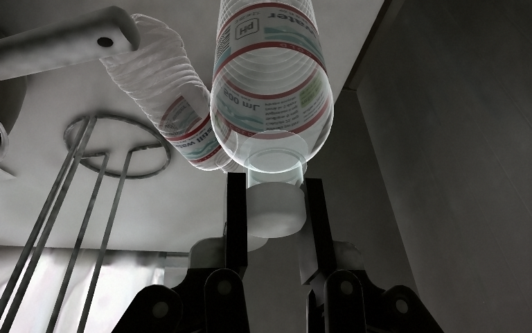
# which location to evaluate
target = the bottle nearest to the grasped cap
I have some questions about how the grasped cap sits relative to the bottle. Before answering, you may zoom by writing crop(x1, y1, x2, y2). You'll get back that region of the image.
crop(220, 110, 370, 260)
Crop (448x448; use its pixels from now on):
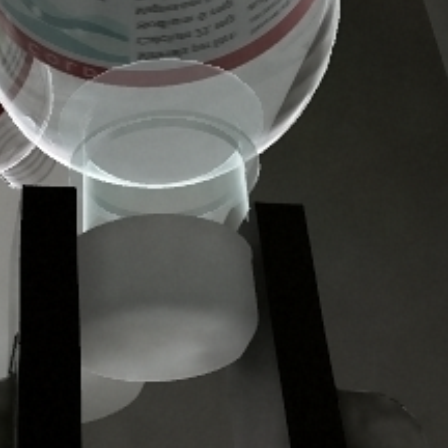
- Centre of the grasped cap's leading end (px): (154, 268)
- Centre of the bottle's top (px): (163, 178)
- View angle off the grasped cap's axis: 60 degrees
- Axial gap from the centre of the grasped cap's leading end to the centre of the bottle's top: 15.2 mm
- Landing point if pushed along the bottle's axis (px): (149, 180)
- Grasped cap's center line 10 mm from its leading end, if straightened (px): (158, 334)
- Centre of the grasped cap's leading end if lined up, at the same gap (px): (169, 266)
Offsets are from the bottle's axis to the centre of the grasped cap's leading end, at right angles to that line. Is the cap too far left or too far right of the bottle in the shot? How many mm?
Left, 2.2 mm
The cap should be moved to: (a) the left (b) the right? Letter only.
b
